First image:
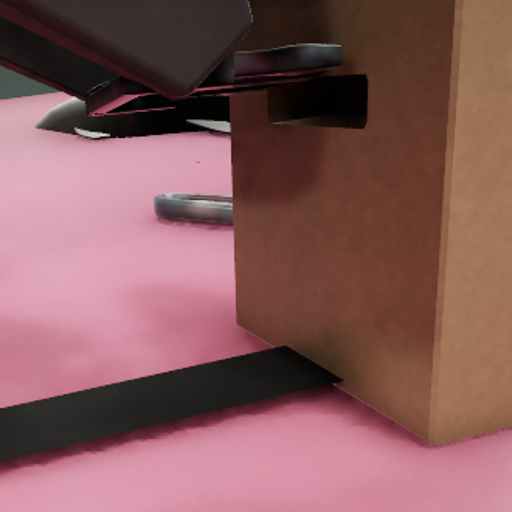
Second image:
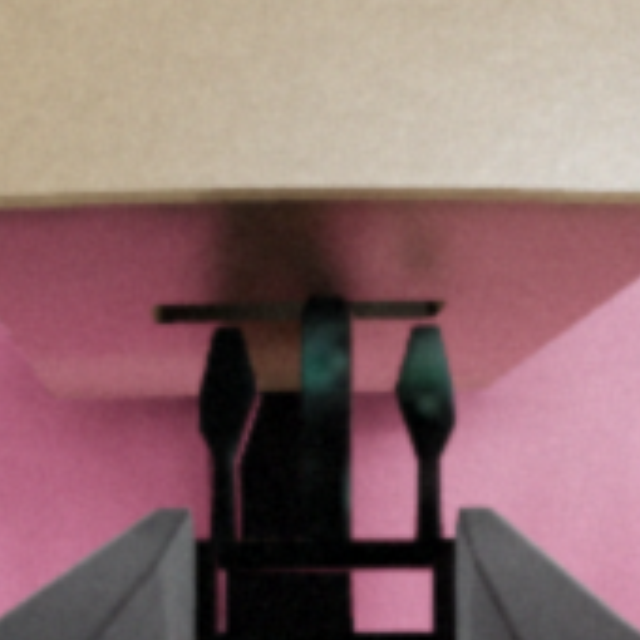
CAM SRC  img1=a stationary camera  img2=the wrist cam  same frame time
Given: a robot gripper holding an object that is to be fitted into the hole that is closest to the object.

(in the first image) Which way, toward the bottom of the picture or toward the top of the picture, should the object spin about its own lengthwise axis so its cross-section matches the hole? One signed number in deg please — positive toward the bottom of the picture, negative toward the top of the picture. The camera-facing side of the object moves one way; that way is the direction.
9
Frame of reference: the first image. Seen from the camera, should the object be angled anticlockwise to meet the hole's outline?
No
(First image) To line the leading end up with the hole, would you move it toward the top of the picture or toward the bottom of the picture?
down
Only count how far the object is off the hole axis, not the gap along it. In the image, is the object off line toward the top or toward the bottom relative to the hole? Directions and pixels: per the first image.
Toward the top
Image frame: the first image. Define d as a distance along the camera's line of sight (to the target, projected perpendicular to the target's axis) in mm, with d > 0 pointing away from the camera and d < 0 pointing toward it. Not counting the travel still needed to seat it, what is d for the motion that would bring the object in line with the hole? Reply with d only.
2.4
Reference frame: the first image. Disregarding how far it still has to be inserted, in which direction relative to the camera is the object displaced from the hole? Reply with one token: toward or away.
toward
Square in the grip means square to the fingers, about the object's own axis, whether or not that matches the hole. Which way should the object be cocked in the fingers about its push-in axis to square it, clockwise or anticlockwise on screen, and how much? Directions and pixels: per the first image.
clockwise, 2°
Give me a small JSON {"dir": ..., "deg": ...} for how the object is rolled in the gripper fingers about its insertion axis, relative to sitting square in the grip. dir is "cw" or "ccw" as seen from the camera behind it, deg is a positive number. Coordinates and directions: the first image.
{"dir": "ccw", "deg": 2}
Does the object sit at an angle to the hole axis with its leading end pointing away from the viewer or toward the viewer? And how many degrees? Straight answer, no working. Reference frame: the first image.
toward, 2°
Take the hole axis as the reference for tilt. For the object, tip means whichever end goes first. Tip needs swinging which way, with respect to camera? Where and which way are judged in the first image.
Away from the camera.
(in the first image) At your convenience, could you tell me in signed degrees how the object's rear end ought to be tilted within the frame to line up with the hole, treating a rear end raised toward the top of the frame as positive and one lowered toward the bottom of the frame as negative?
-3°
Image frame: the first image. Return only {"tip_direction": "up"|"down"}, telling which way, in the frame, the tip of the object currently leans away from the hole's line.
{"tip_direction": "down"}
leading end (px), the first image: (319, 67)
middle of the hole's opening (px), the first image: (311, 101)
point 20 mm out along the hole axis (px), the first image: (199, 118)
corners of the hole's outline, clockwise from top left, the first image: (267, 79), (368, 73), (366, 129), (267, 123)
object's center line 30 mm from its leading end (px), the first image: (138, 83)
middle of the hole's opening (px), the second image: (298, 311)
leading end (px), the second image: (327, 300)
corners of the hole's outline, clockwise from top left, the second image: (150, 305), (449, 300), (433, 318), (153, 323)
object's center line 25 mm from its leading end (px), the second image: (326, 599)
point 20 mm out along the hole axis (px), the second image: (305, 539)
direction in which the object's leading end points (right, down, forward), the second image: [0.00, -1.00, 0.08]
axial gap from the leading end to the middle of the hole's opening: 0.2 mm
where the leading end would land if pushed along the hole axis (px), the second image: (326, 297)
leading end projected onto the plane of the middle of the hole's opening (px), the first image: (320, 66)
